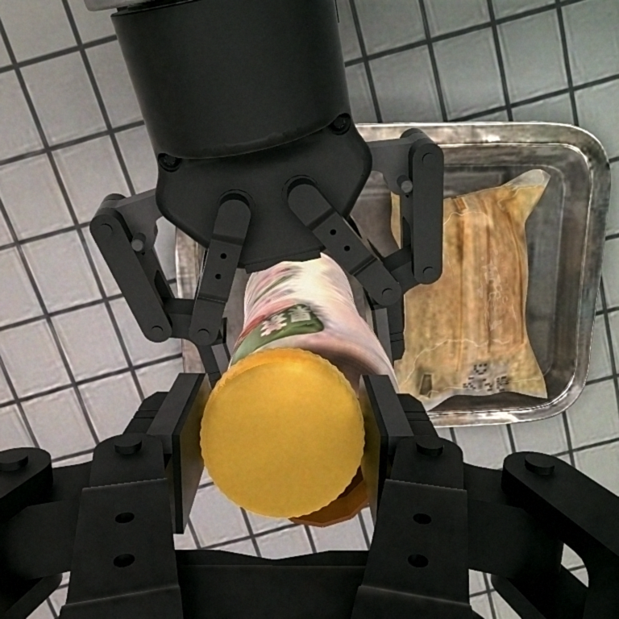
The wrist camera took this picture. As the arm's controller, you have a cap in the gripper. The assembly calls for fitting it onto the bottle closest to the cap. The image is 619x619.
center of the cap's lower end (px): (283, 424)
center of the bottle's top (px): (320, 474)
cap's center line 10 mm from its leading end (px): (282, 436)
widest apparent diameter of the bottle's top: 121 px
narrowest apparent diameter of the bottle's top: 106 px
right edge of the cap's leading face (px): (361, 417)
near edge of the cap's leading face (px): (276, 346)
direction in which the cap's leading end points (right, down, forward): [-0.03, -0.10, 0.99]
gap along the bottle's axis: 12.4 mm
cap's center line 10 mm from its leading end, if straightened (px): (283, 442)
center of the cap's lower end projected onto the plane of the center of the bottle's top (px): (282, 404)
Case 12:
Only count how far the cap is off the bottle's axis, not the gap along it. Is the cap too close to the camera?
Yes.
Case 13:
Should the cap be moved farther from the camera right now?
Yes
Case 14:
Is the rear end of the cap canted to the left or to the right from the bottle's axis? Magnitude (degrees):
0 degrees
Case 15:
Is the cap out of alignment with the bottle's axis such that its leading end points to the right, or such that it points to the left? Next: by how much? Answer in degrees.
0 degrees
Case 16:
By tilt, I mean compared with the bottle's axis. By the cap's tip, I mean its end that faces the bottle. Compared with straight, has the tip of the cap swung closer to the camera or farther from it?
farther
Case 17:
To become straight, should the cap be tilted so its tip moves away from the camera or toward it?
It should be tilted so its tip moves toward the camera.
